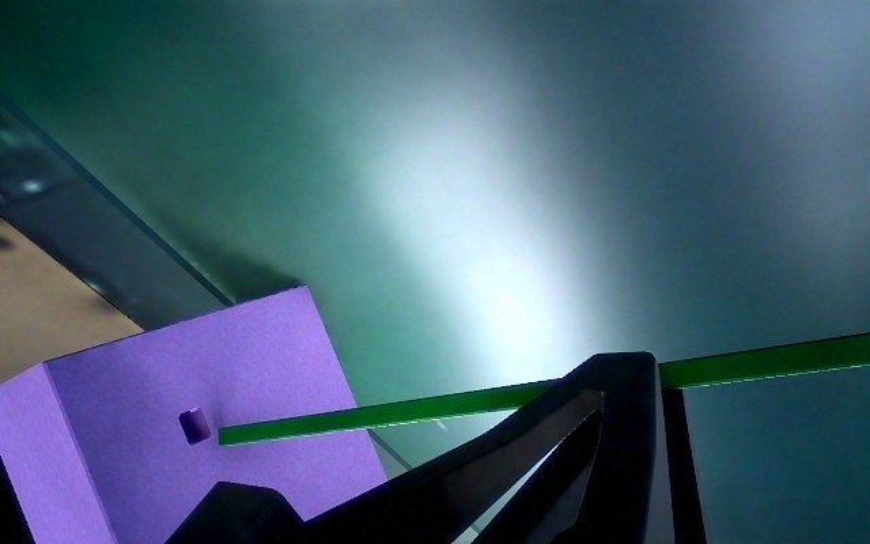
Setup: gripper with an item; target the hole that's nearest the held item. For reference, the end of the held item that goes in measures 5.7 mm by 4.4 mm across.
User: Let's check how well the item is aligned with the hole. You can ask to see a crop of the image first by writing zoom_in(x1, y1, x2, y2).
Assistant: zoom_in(100, 340, 280, 520)
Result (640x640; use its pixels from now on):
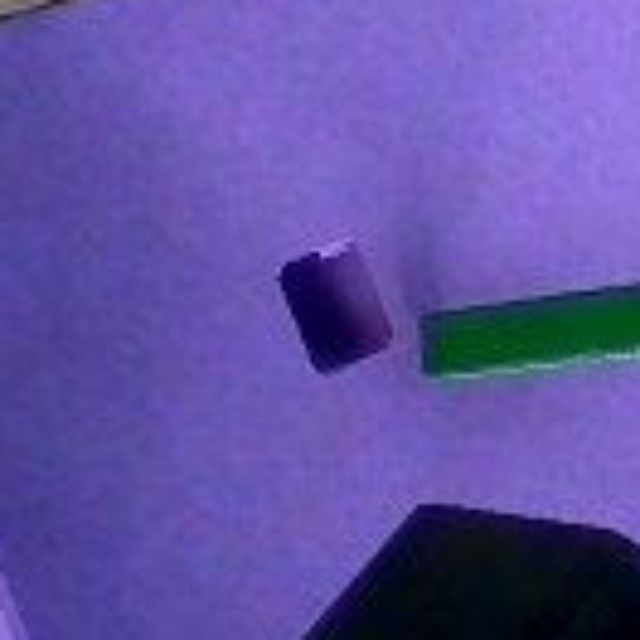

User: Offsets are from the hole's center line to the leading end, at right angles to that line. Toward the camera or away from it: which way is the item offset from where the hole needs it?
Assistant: Away

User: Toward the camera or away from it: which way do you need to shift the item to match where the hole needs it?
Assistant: Toward

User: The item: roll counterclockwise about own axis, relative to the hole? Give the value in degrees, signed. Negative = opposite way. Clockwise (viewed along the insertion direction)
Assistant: -19

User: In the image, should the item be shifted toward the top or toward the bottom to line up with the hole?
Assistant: Toward the top

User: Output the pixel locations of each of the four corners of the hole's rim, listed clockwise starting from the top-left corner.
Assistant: (273, 269), (353, 234), (397, 343), (319, 381)

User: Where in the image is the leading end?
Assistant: (439, 346)

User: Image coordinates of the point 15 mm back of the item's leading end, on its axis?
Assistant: (554, 330)

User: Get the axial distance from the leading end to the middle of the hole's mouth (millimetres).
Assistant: 3.0

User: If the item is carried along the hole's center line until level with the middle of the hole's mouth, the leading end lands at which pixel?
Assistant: (417, 353)

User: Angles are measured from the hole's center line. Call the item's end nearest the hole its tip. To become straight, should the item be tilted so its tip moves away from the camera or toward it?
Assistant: It should be tilted so its tip moves toward the camera.

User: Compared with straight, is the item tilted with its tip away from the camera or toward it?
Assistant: It's tilted with its tip away from the camera.

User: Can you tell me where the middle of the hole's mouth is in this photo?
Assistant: (336, 306)

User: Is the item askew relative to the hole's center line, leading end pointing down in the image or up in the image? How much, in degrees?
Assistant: 8° up

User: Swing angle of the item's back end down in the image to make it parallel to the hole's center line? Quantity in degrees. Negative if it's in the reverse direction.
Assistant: -8

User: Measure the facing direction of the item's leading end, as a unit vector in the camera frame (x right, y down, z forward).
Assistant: [-0.81, 0.21, 0.54]
